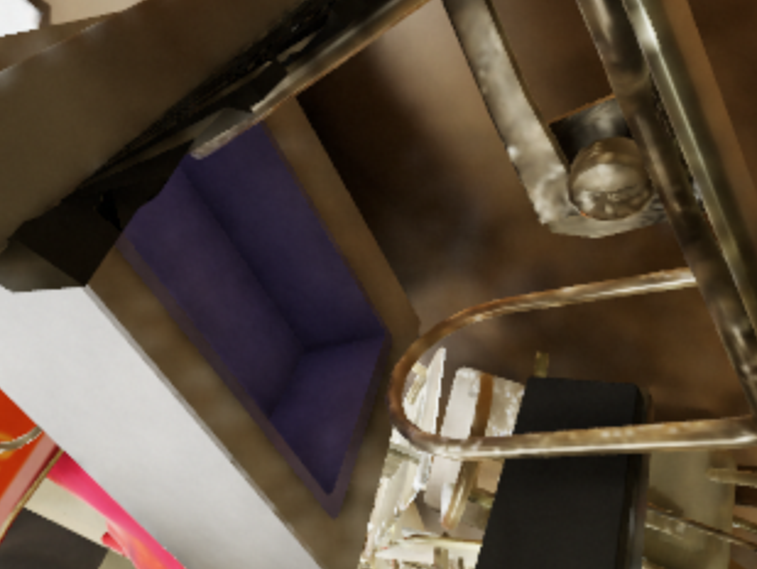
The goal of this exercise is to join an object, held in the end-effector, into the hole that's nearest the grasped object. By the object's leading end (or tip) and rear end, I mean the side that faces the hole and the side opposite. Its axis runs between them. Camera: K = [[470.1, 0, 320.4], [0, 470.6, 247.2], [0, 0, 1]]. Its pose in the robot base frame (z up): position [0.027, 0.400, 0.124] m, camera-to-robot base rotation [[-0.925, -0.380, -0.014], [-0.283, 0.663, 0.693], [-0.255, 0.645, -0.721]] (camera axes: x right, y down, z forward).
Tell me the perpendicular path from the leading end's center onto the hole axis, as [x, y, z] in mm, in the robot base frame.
[4.8, -4.0, 8.6]
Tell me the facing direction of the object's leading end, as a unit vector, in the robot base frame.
[0.53, 0.83, -0.17]
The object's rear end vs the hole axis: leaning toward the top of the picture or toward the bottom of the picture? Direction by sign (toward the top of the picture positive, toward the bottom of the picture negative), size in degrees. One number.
0
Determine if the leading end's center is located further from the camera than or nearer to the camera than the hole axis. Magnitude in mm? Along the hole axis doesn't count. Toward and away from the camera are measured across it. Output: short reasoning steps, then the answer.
Leading end at (316, 264), hole at (277, 275)
Gap along the axis ≈ 3.4 mm
Pushed straight in, it lands at (304, 268)
Its miss has a component of 27.6 px further from the camera
Scale that way ≈ 2.61 px/mm
Offset = 27.6 / 2.61 = 10.6 mm
Final answer: 10.6 mm further
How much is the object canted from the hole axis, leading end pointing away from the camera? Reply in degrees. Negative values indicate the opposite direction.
12
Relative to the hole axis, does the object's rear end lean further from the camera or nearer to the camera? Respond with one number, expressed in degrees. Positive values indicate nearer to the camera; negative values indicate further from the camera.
12
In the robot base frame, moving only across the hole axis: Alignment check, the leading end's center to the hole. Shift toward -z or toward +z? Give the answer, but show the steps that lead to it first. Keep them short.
Move toward the bottom of the picture ≈ -0.4 mm, along [-0.64, 0.52, 0.56]
Move further from the camera ≈ -10.6 mm, along [-0.43, 0.35, -0.83]
z: -0.4 × 0.56 + -10.6 × -0.83 = 8.6 mm
Final answer: +z
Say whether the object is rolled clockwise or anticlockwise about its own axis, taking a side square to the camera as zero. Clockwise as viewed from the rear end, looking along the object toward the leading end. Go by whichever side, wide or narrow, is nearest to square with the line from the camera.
anticlockwise
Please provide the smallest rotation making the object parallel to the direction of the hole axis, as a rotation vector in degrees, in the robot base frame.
[8, -6, -6]
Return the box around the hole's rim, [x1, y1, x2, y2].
[66, 76, 385, 499]
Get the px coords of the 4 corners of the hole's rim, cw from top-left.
(66, 160), (231, 76), (385, 333), (330, 499)
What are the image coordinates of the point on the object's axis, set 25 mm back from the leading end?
(402, 237)
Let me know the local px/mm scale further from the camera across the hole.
2.8
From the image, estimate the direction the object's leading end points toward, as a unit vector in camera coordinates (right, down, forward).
[-0.68, 0.24, 0.69]
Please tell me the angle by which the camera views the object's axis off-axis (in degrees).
45
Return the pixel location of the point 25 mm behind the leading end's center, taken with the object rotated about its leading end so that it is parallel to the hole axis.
(413, 233)
